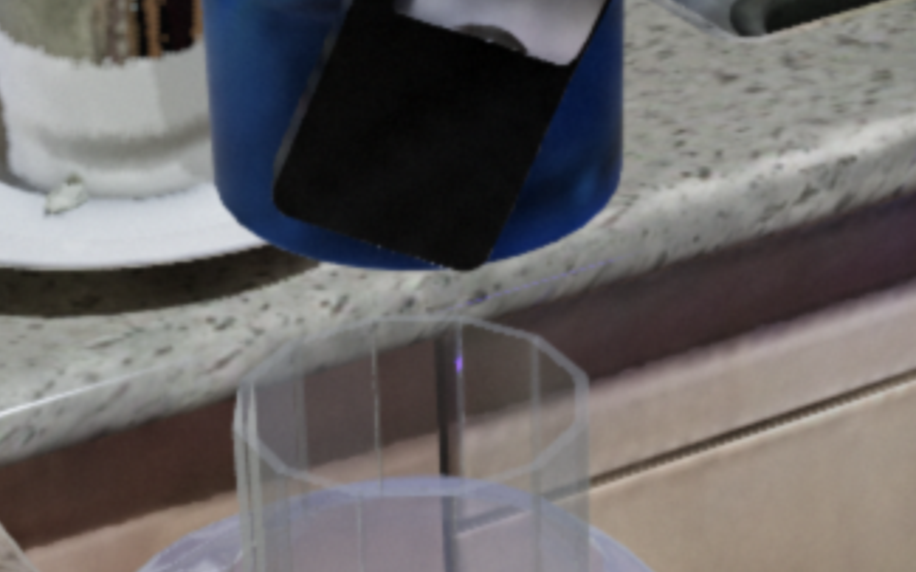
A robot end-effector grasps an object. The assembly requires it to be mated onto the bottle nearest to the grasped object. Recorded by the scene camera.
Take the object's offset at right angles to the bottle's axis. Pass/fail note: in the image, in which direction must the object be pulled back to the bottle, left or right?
Left
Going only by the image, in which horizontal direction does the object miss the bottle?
Rightward
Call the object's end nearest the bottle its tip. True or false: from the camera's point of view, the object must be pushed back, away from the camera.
False
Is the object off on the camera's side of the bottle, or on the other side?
the other side
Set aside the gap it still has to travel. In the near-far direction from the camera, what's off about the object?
It's too far from the camera.
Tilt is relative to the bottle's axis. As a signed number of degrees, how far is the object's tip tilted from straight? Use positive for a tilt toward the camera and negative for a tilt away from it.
-2°
